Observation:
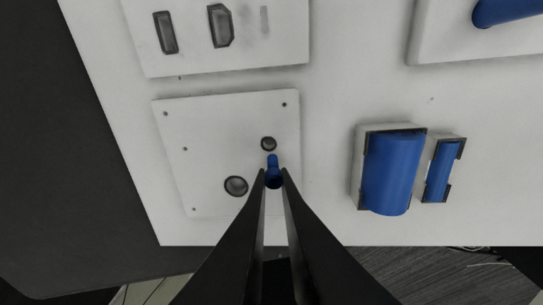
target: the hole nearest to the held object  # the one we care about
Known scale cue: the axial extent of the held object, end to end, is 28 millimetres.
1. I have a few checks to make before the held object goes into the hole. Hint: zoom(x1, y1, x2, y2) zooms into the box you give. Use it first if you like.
zoom(220, 120, 320, 220)
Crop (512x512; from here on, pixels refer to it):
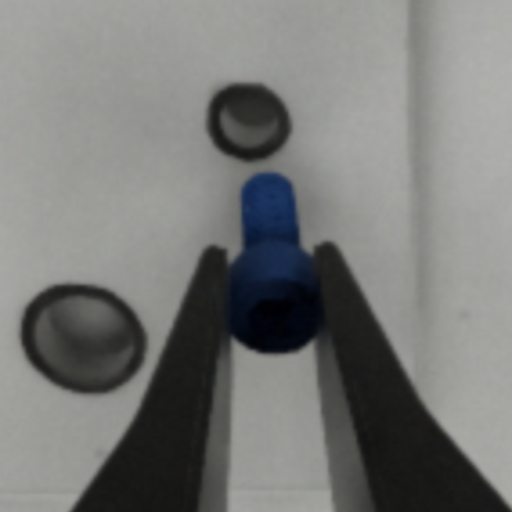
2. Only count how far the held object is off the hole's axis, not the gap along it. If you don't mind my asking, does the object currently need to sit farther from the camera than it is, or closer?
closer
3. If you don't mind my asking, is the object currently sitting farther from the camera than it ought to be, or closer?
farther
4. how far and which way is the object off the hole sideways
5 mm right
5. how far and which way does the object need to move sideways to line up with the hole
5 mm left
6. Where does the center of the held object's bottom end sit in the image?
(267, 192)
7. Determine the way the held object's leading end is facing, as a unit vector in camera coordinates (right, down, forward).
[-0.01, -0.52, 0.85]
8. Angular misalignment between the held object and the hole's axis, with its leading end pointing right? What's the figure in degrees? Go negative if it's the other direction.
-7
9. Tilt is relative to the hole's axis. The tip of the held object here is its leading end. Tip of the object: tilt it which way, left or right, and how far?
7° to the right
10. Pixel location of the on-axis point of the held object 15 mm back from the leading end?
(269, 251)
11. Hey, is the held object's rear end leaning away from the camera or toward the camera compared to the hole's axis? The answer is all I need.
Away
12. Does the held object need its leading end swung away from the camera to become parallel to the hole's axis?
Yes
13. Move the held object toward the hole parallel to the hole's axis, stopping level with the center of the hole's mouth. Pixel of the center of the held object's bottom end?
(269, 180)
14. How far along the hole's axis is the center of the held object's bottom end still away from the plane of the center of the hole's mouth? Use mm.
5 mm
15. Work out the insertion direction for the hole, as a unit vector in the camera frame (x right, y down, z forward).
[0.07, -0.38, 0.92]
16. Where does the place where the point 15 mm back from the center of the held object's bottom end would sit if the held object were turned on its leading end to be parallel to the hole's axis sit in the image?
(260, 237)
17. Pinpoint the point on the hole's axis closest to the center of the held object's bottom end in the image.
(245, 133)
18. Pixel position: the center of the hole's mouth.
(248, 122)
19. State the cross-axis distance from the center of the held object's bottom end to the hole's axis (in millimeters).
10
